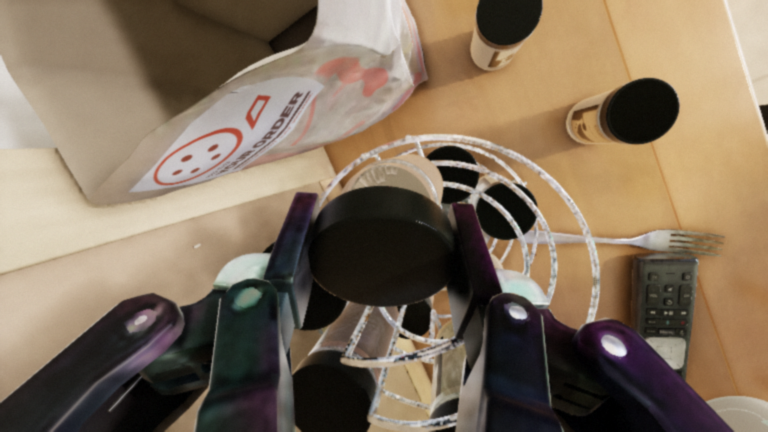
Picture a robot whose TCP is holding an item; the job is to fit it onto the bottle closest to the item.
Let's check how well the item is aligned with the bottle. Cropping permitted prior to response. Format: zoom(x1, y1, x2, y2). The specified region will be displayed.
zoom(280, 110, 490, 320)
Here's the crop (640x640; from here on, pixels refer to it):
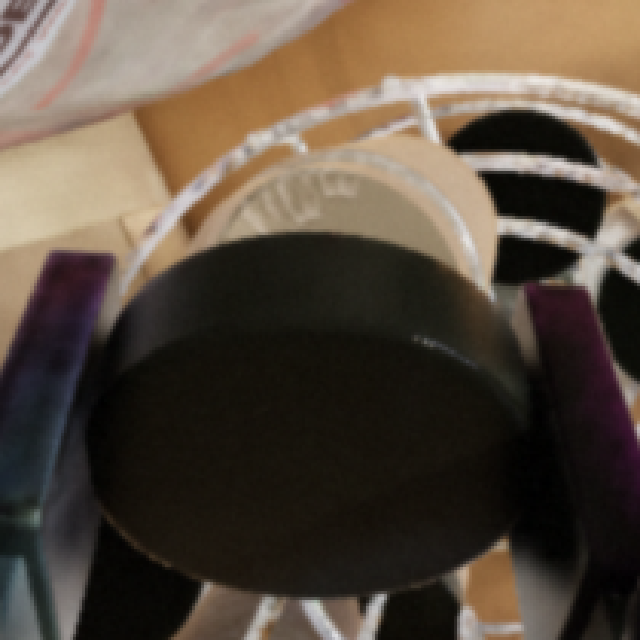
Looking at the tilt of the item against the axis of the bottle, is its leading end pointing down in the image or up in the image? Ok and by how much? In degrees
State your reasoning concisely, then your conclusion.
Leading end at (313, 392)
10 mm back along its center line: (310, 467)
If it were straight, that would be at (292, 420)
The difference has a component of 50.9 px down in the image
At about 9.58 px/mm, that's 50.9 / 9.58 = 5.3 mm
Its back end leans asin(5.3 / 10) = 32° that way, so its leading end points up in the image
=> 32° up
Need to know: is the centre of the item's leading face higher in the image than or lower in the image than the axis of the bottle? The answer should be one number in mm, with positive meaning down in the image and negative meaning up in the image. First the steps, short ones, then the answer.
Leading end at (313, 392), bottle at (333, 300)
Gap along the axis ≈ 37.4 mm
Pushed straight on, it lands at (365, 321)
Its miss has a component of 20.4 px down in the image
Scale that way ≈ 6.8 px/mm
Offset = 20.4 / 6.8 = 3.0 mm
=> +3.0
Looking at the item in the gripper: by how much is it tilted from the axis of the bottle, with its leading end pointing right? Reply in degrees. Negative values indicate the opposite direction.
-8
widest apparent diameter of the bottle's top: 257 px
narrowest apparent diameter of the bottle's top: 246 px
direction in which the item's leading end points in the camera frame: [0.02, -0.70, 0.72]
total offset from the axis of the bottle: 5.5 mm
